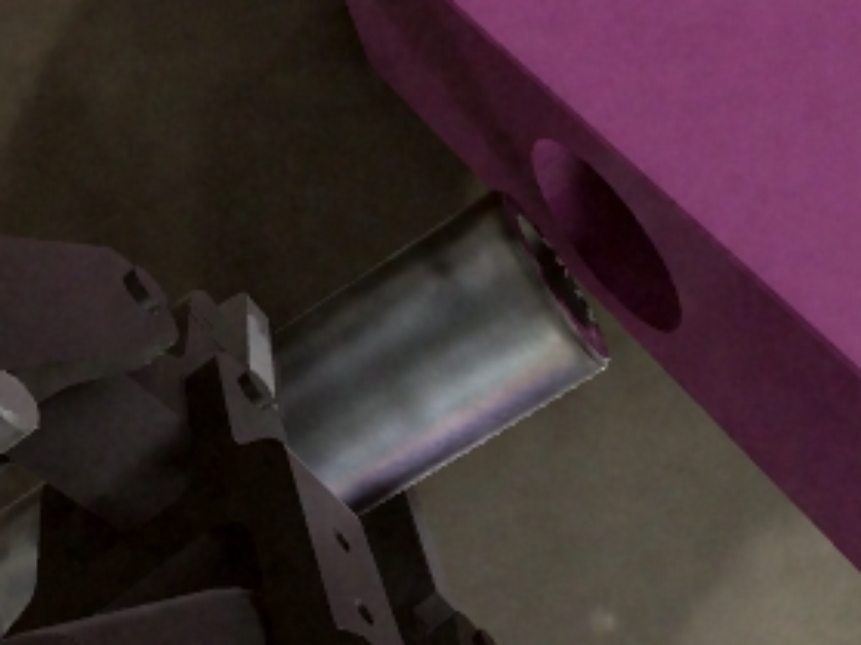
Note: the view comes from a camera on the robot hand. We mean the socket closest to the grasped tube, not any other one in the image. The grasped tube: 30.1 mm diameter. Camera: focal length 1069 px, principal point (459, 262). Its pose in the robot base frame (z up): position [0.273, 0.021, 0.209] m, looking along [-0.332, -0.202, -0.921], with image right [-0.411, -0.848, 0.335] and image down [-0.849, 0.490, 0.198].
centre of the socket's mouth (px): (603, 237)
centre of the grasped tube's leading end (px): (556, 274)
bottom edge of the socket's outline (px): (673, 332)
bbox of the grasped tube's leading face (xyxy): [498, 185, 612, 364]
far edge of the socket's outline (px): (578, 255)
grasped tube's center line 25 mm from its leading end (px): (413, 363)
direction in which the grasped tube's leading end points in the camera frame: [0.83, -0.53, -0.20]
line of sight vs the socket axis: 73 deg
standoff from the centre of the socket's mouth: 7.6 mm
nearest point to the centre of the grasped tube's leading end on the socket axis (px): (560, 268)
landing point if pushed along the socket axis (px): (597, 244)
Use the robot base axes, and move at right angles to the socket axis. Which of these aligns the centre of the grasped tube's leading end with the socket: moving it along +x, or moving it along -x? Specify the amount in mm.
2.0 mm +x
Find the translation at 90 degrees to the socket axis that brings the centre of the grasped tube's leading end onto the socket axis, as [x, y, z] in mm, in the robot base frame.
[2.0, 0.2, 3.9]
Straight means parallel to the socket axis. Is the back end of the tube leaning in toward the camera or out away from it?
away
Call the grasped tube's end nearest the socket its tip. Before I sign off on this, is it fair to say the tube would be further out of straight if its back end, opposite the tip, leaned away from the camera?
Yes
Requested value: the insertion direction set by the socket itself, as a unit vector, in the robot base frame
[0.10, -1.00, 0.00]
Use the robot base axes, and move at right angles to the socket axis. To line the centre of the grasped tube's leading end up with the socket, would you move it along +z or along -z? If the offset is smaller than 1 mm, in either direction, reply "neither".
+z
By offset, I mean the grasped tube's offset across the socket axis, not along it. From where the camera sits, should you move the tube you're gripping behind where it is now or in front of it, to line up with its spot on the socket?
In front
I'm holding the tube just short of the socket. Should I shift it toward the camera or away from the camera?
I should shift it toward the camera.
